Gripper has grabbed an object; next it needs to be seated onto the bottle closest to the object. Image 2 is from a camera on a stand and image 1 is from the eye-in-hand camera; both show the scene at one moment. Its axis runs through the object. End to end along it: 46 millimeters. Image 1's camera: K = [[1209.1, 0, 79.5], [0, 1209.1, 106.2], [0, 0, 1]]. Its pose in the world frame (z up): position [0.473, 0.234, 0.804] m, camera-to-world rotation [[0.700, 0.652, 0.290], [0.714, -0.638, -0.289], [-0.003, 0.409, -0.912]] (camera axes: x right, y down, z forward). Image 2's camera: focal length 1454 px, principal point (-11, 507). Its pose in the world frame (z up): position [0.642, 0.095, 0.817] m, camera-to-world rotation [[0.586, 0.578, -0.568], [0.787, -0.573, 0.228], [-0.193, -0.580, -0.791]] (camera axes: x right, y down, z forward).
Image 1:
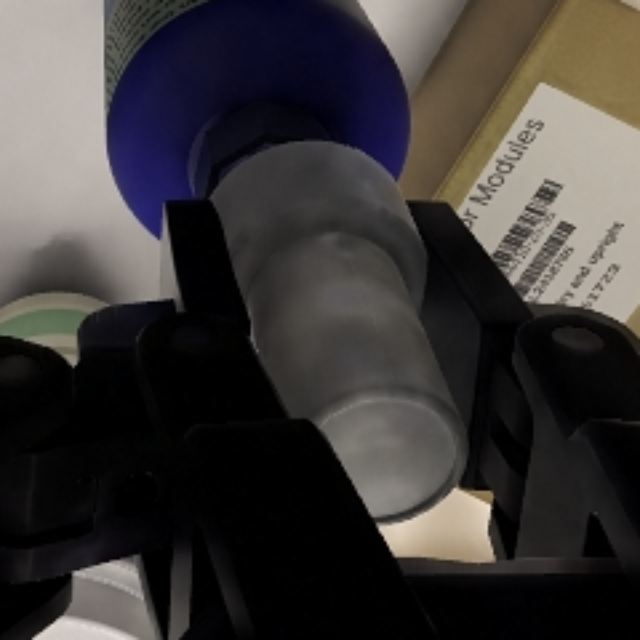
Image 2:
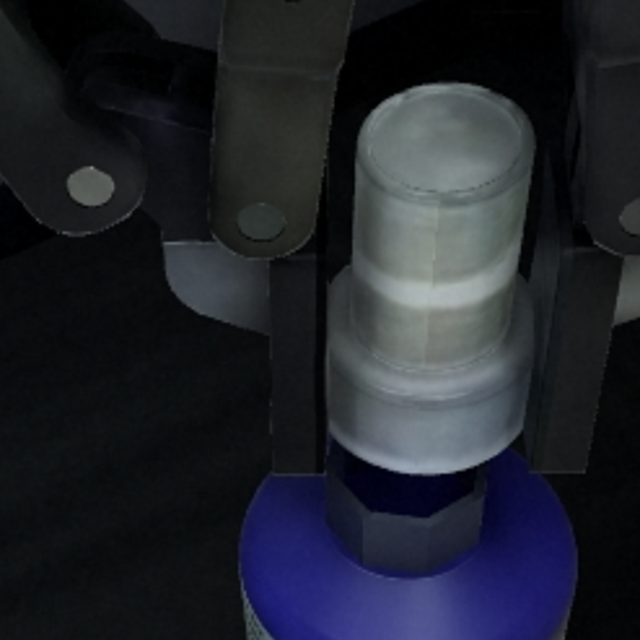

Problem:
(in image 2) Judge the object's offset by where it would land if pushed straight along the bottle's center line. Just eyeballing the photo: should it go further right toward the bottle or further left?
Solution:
It should go further left.
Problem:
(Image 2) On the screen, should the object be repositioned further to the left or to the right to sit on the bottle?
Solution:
It should be repositioned further to the left.
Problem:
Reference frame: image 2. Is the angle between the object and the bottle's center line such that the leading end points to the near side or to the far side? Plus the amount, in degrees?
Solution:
2° to the far side
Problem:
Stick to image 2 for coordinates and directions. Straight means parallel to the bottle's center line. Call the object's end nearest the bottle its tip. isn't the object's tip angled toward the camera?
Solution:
no
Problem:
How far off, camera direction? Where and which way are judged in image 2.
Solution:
3 mm too far from the camera.
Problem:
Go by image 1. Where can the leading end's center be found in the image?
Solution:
(302, 231)
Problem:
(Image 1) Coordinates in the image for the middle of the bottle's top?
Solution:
(277, 203)
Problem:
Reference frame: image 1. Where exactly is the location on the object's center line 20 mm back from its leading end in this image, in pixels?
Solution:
(331, 316)
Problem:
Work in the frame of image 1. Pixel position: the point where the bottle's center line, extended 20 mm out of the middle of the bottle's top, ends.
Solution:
(299, 275)
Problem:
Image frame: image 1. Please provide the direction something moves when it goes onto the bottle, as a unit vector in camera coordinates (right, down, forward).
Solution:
[0.00, -0.41, 0.91]
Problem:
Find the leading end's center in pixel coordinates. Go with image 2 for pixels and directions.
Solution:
(421, 389)
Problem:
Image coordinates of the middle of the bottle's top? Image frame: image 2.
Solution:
(407, 460)
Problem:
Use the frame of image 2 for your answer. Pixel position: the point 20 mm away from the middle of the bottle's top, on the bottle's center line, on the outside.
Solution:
(413, 369)
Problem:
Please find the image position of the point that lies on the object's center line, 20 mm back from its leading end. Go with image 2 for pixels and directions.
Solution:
(430, 290)
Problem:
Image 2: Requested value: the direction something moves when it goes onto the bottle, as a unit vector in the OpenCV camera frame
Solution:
[0.19, 0.58, 0.79]
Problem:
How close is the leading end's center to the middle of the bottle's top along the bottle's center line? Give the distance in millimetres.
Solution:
13 mm
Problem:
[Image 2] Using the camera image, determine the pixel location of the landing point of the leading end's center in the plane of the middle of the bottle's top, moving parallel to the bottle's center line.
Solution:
(417, 446)
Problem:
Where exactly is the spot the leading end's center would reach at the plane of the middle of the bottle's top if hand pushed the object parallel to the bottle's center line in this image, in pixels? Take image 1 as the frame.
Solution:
(288, 188)
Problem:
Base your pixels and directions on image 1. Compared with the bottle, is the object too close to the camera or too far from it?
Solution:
Too close
